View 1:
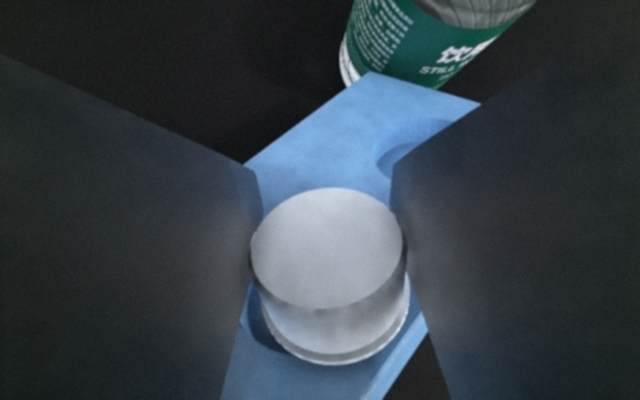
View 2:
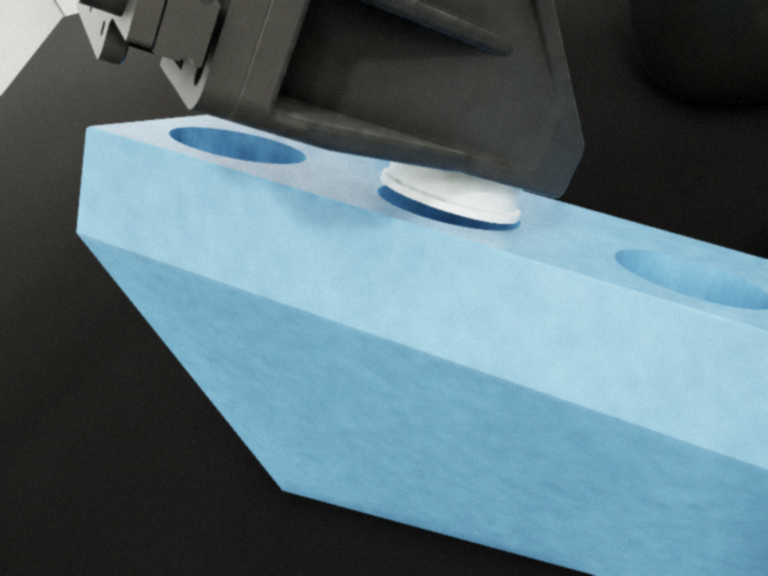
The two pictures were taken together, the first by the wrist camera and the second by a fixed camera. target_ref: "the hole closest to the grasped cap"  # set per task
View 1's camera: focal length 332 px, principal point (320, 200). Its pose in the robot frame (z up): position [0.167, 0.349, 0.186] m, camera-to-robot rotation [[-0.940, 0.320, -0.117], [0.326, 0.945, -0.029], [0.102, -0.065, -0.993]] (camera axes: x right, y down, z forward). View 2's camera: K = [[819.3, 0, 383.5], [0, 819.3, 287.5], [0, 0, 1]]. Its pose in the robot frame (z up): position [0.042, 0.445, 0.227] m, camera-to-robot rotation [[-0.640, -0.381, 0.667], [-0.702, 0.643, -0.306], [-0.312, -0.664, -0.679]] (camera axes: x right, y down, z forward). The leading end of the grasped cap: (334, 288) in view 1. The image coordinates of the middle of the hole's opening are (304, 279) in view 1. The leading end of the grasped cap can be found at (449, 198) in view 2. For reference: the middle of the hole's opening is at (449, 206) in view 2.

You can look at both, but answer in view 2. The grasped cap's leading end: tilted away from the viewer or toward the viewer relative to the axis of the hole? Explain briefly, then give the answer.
If it were straight, the grasped cap would be seen about 78° from end-on
It's seen about 80° from end-on
Its back end leans 80 - 78 = 2° away from the viewer, so its leading end points toward the viewer
=> toward

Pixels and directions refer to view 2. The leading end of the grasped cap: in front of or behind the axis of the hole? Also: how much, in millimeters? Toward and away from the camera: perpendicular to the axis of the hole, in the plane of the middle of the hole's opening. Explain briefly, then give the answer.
View 2: leading end at (449, 198), hole at (449, 206)
View 1: leading end at (334, 288), hole at (304, 279)
Let g be the gap along the axis, d the offset away from view 2's camera, and s the offset to the right in view 2
s ≈ -0.4 mm
In view 2 it looks 1.7 mm out along the axis: 0.98 g + 0.21 d = 1.7
In view 1 it looks 5.5 mm across the axis (right is positive): -0.66 d + 0.75 s = 5.5
Solving: g = 3.6 mm, d = -8.8 mm
=> in front, 8.8 mm

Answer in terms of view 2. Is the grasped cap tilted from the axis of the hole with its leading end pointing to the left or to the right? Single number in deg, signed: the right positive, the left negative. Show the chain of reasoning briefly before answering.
Leading end at (449, 198)
10 mm back along its center line: (463, 154)
If it were straight, that would be at (460, 154)
The difference has a component of 3.0 px to the right
At about 4.58 px/mm, that's 3.0 / 4.58 = 0.7 mm
Its back end leans asin(0.7 / 10) = 4° that way, so its leading end points to the left
=> -4

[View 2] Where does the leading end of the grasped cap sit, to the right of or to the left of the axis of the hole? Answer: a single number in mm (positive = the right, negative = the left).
-0.4
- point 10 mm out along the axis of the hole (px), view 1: (296, 257)
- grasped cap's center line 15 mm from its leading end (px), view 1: (326, 246)
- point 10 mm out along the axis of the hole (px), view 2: (459, 164)
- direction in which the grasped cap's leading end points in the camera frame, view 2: [-0.28, 0.91, 0.30]
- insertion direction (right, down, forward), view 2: [-0.21, 0.92, 0.32]
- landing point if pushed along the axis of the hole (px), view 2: (445, 213)
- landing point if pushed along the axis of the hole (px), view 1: (335, 295)
